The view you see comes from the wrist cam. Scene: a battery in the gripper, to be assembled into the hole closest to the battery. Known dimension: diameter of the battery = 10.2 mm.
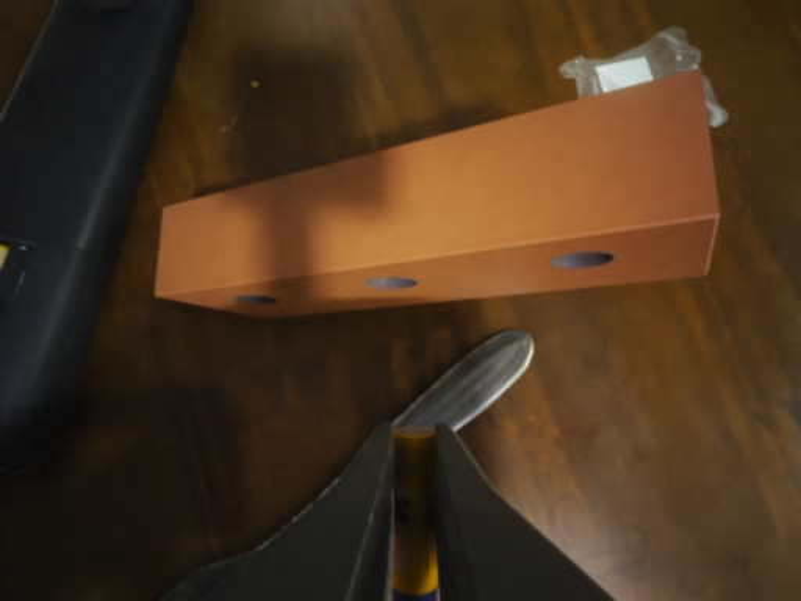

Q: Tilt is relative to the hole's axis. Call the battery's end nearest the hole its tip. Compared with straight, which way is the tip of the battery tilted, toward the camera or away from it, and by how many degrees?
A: Toward the camera, 10°
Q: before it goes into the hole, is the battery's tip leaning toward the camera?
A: yes
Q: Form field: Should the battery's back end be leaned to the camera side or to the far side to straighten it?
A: The back end should be leaned 10° to the camera side.
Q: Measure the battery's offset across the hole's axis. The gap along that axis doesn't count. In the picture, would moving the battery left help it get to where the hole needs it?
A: Yes
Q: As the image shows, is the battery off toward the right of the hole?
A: Yes
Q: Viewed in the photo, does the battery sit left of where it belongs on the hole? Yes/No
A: No
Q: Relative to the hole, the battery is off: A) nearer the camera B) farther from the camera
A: A
